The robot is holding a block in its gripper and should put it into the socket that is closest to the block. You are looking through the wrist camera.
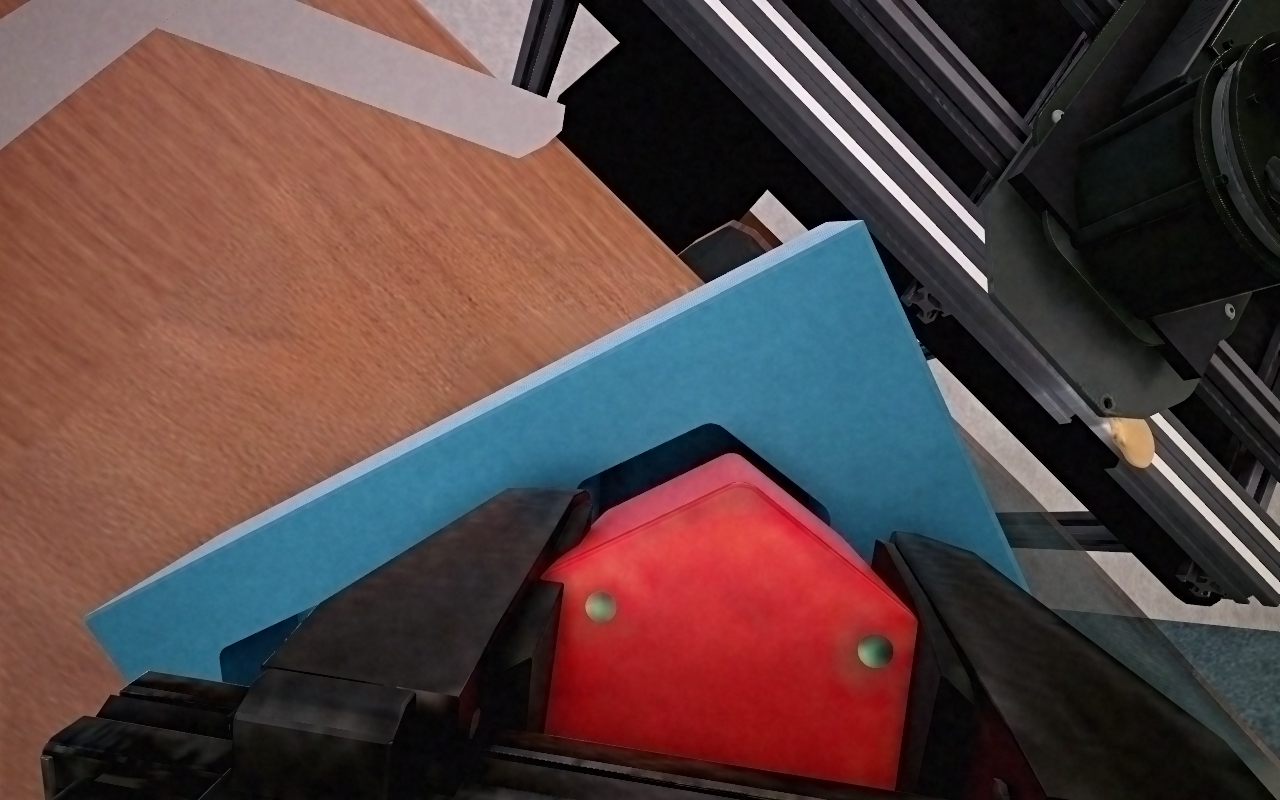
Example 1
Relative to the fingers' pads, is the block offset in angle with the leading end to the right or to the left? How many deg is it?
0°
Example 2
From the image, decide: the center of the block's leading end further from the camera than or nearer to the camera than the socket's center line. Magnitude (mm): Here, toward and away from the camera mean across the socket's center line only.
Further, 2.2 mm
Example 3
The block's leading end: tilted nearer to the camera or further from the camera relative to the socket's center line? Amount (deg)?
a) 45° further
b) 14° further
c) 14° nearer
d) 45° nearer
b
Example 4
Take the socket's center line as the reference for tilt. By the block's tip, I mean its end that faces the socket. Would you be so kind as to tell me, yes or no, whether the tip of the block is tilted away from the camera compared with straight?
Yes
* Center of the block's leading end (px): [718, 596]
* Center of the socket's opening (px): [699, 563]
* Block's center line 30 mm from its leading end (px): [719, 672]
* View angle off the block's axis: 16°
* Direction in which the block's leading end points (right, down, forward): [0.11, 0.00, 0.99]
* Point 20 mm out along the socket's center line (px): [693, 632]
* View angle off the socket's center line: 27°
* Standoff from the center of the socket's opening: 6.1 mm
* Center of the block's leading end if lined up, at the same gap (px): [697, 581]
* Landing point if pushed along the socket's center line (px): [719, 577]
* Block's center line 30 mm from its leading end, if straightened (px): [716, 734]
